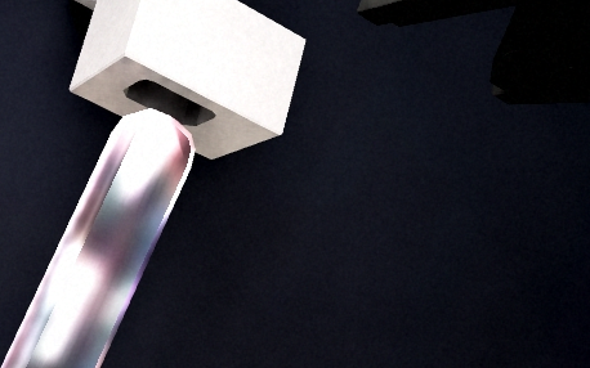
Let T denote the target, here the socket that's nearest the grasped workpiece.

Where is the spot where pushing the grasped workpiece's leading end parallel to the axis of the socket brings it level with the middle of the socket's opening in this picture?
(177,79)
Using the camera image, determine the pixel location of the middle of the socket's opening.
(168,104)
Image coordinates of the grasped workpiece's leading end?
(165,119)
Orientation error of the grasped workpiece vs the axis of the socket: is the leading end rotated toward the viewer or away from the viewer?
Toward
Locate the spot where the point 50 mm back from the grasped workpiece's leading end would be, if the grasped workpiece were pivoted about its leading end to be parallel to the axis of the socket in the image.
(104,335)
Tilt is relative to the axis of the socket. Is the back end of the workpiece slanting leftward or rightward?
It slants leftward.
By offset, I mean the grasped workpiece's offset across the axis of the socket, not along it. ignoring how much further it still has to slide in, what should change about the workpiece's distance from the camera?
make it farther
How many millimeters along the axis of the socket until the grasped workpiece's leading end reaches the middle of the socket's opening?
9.8 mm
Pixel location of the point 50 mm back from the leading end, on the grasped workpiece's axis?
(70,324)
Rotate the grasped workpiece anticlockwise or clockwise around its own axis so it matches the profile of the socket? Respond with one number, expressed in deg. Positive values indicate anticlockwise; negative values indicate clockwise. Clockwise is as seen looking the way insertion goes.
1
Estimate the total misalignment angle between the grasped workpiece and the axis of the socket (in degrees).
9°
